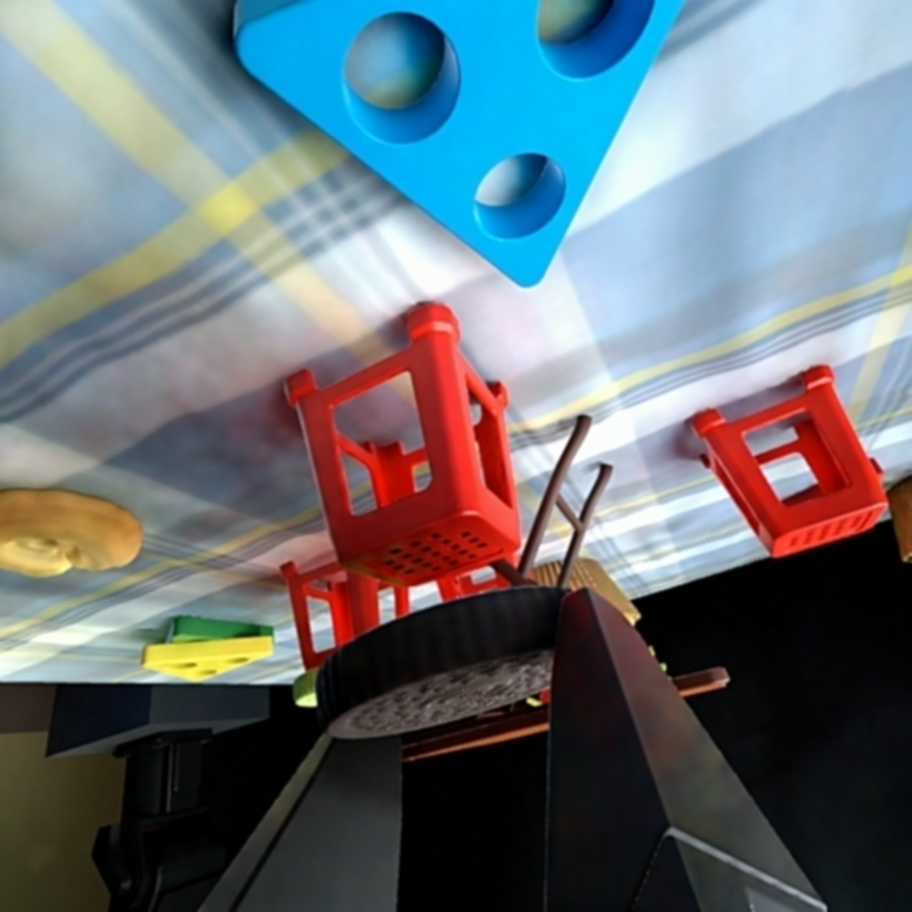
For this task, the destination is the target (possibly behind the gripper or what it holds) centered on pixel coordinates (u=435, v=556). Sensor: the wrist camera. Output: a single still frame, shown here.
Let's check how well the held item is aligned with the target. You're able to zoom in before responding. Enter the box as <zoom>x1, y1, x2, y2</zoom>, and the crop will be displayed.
<zoom>290, 360, 690, 760</zoom>
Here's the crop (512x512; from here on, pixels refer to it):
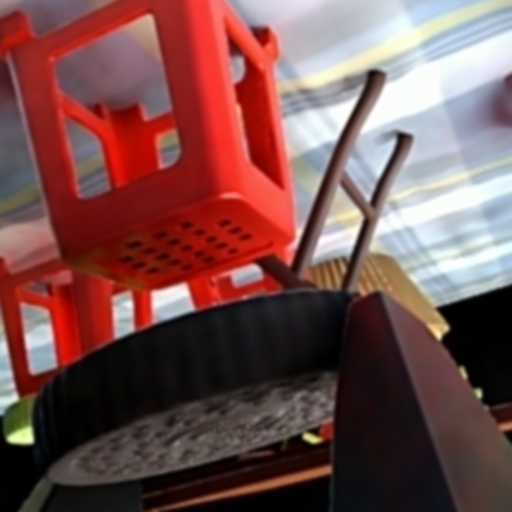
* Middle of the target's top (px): (186, 252)
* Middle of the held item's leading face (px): (212, 361)
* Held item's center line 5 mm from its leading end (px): (223, 401)
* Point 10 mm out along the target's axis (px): (199, 319)
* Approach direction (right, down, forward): [-0.20, -0.85, 0.49]
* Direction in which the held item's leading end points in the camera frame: [-0.25, -0.80, 0.54]
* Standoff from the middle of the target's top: 17 mm
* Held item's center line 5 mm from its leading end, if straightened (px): (220, 402)
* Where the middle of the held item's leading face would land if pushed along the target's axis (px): (188, 236)
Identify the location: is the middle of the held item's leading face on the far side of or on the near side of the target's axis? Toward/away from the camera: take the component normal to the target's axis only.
Near side
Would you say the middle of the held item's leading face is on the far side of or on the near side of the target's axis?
Near side
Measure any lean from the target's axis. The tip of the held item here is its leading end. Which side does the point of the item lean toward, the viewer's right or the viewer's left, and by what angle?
The viewer's left, 3°
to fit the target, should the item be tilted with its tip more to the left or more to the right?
right
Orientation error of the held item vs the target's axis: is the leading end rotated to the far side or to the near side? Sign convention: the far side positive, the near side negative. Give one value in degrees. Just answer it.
+4
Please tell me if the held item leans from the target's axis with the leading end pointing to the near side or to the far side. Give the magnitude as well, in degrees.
4° to the far side
